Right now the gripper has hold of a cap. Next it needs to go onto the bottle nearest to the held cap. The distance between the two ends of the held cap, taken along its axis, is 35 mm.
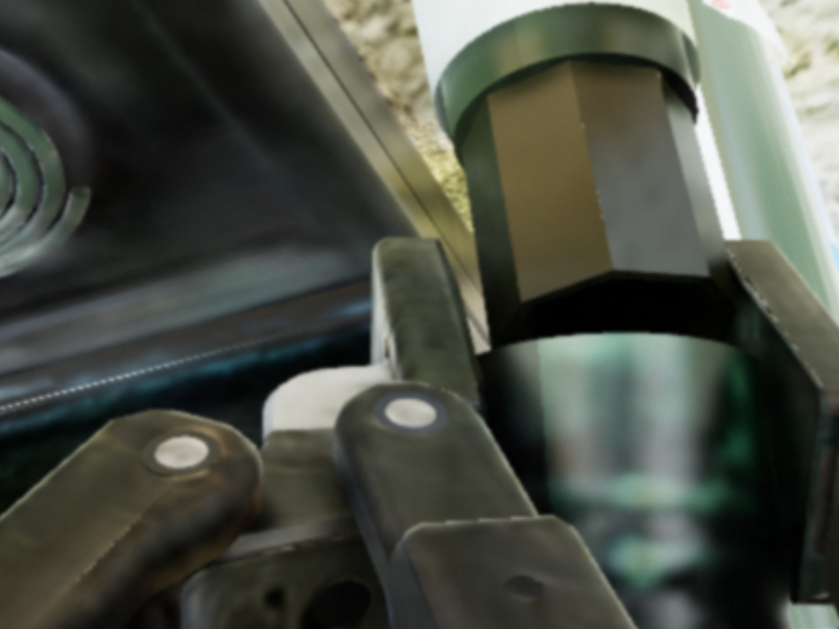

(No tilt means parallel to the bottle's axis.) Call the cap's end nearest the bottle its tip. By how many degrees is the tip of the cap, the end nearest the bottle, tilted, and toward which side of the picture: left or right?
6° to the right

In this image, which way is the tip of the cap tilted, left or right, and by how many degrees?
Right, 6 degrees

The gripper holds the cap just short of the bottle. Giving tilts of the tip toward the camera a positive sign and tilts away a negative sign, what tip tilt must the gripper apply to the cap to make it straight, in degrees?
-12°

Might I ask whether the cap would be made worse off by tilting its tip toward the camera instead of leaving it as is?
Yes

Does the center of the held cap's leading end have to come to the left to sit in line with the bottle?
no

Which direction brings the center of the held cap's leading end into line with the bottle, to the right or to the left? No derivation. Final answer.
right

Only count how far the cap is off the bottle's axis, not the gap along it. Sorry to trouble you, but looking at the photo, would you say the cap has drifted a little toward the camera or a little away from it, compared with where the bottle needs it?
toward
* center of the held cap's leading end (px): (598, 378)
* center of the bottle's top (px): (616, 335)
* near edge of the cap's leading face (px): (584, 333)
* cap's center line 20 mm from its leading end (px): (616, 586)
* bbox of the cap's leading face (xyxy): [443, 332, 760, 416]
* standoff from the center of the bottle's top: 5.7 mm
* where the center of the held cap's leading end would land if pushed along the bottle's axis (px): (589, 328)
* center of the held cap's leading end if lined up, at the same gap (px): (626, 384)
